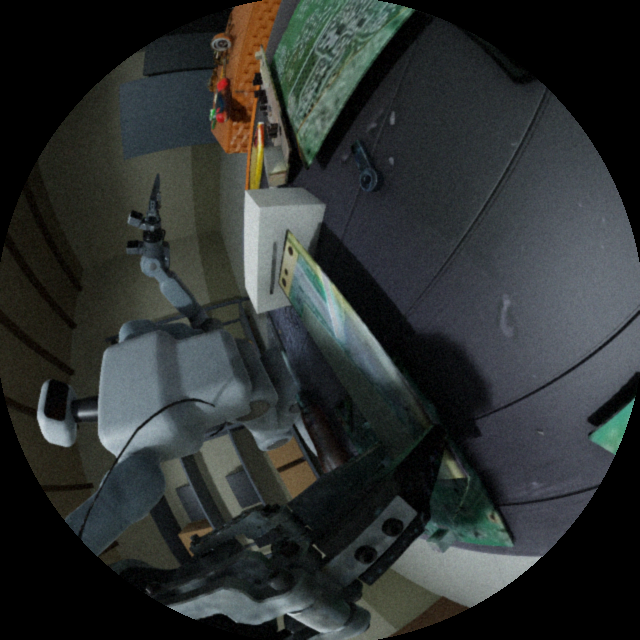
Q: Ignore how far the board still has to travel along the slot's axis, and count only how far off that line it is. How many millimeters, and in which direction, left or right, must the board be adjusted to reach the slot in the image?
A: 9.2 mm, left
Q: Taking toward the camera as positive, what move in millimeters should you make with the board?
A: -14.3 mm
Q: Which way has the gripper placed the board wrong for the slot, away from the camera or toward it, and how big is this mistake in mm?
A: Toward the camera, 14.3 mm.
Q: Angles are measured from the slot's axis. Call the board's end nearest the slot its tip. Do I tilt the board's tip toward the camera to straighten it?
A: No.
